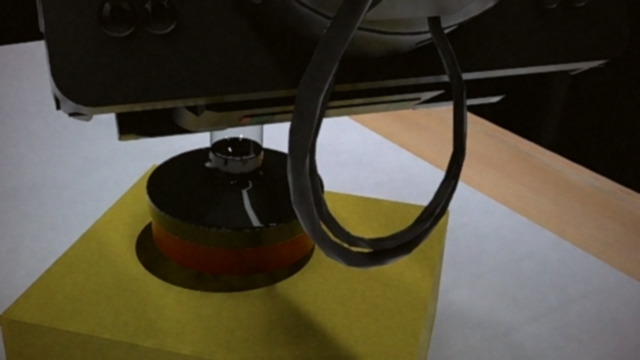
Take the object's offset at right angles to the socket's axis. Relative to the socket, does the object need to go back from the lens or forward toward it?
Forward toward the lens, 6 mm.
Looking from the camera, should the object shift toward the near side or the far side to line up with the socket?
Near side
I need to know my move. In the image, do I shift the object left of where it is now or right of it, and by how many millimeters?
Left of it, 3 mm
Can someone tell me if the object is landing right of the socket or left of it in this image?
It's landing right of it.
